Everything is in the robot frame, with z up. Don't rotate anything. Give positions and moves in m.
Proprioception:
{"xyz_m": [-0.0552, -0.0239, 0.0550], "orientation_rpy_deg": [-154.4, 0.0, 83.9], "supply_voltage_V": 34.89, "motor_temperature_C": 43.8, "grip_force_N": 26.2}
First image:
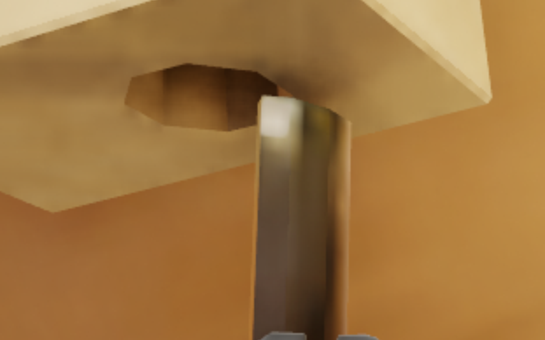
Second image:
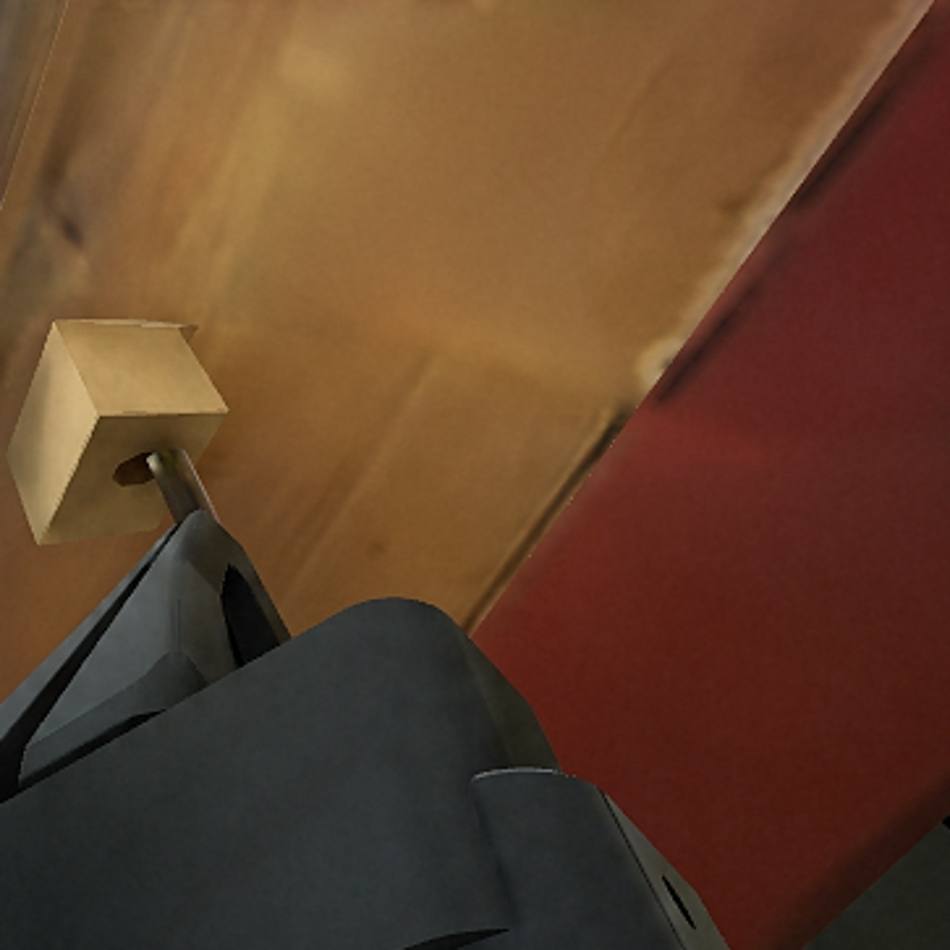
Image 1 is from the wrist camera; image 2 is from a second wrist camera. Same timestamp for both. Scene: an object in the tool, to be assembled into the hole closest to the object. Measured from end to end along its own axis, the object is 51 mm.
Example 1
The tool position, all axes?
[-0.0552, -0.0239, 0.0550]
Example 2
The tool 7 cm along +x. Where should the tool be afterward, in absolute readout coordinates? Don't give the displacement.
[0.0148, -0.0239, 0.0550]
